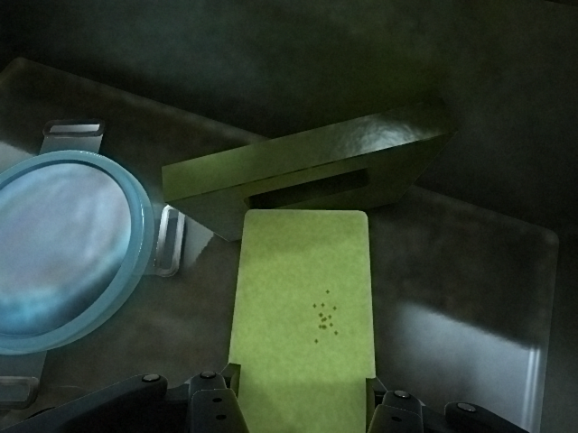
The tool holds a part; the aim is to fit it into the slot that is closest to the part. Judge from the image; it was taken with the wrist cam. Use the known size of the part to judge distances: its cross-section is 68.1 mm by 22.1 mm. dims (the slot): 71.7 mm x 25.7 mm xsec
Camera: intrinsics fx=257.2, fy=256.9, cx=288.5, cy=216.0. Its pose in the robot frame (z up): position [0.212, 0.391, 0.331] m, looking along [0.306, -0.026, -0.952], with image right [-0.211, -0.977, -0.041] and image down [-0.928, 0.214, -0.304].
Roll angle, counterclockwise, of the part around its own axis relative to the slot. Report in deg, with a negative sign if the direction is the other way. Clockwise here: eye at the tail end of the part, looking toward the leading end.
0
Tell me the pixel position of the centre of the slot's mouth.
(310, 191)
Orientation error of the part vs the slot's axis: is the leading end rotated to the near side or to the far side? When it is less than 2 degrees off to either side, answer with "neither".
far side
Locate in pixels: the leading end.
(305, 214)
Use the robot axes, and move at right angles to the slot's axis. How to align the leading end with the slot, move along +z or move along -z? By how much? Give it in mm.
+z, 12 mm
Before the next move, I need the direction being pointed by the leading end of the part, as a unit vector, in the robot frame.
[0.97, -0.26, -0.02]
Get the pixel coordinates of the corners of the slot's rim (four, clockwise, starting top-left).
(240, 198), (379, 164), (369, 185), (252, 213)
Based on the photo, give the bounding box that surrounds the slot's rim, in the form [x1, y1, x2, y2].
[240, 164, 379, 213]
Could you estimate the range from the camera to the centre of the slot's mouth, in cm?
14.3 cm
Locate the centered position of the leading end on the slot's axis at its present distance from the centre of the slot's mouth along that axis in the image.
(314, 205)
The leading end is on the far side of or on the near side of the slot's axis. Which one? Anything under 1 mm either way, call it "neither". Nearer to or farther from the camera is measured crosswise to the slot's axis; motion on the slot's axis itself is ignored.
far side
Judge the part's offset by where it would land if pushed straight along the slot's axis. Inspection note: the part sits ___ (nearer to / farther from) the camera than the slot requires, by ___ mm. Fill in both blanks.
Farther from, 11 mm
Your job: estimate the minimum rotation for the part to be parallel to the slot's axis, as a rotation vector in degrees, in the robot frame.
[0, -1, 15]
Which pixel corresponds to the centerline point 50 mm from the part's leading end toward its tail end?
(302, 304)
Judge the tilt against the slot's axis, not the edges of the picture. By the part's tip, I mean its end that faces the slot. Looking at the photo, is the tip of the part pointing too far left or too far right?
It's pointing too far right.
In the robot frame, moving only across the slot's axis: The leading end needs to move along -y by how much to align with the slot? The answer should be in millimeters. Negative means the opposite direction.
+5
